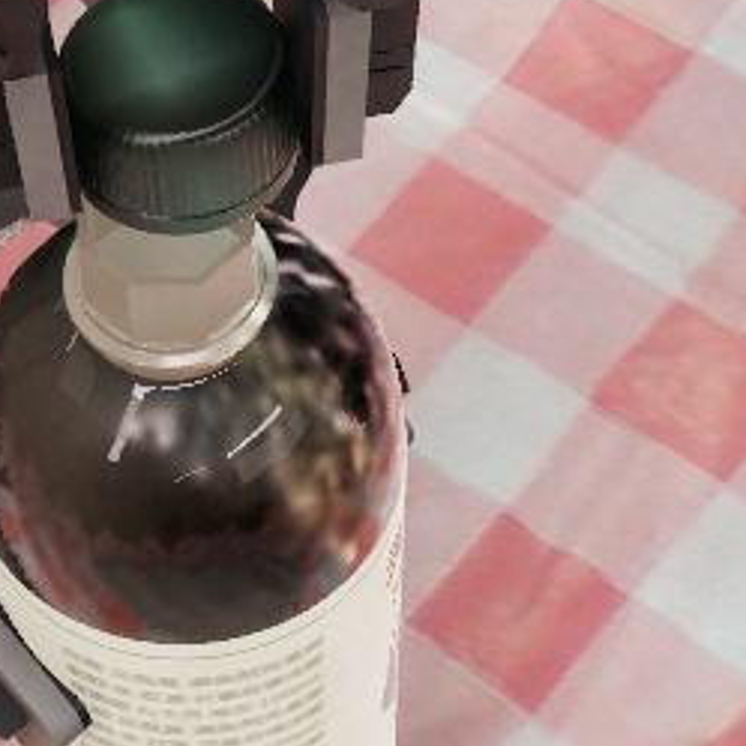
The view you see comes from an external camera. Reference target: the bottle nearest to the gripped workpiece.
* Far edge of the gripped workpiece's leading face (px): (177, 60)
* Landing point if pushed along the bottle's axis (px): (186, 182)
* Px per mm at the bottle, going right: 7.7
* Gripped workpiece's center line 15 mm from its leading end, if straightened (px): (178, 75)

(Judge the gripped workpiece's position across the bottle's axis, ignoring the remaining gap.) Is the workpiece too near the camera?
No

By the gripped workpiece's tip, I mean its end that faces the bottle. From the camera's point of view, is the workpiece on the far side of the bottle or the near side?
The far side

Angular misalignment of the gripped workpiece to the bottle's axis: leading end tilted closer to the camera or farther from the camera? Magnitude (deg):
Closer, 5 degrees
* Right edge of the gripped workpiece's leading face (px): (299, 135)
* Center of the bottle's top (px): (165, 212)
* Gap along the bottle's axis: 8.0 mm
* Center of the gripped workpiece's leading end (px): (183, 146)
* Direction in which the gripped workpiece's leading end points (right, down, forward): [0.07, 0.64, 0.77]
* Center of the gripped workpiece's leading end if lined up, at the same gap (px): (162, 176)
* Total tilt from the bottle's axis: 5 degrees
